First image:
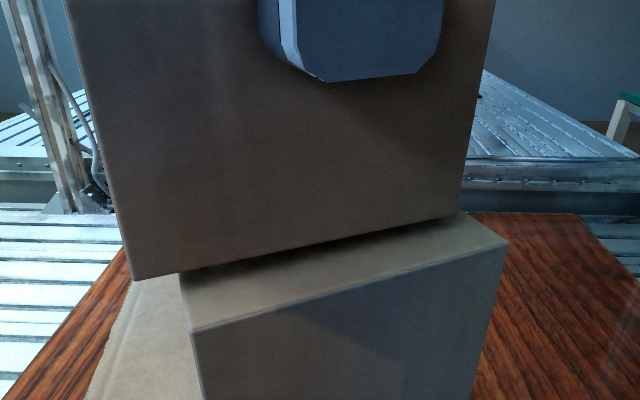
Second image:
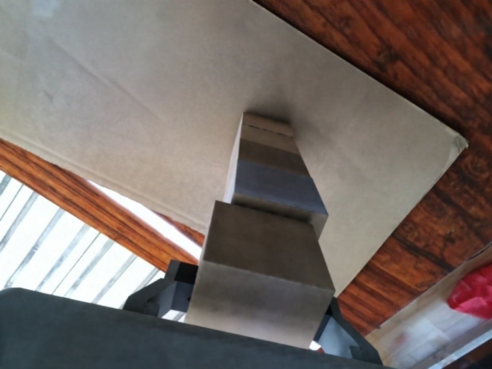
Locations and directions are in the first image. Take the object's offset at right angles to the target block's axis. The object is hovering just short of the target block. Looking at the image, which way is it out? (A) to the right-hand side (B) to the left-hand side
B
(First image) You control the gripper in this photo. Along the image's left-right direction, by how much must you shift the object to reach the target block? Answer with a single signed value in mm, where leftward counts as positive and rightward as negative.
-9 mm
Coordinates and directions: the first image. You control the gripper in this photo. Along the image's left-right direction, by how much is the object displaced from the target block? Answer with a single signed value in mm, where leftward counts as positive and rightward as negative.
+9 mm
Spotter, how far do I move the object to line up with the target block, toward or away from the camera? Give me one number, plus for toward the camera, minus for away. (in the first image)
+7 mm
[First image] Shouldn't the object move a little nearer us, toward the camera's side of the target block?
Yes
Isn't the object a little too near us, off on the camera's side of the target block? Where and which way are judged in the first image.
No
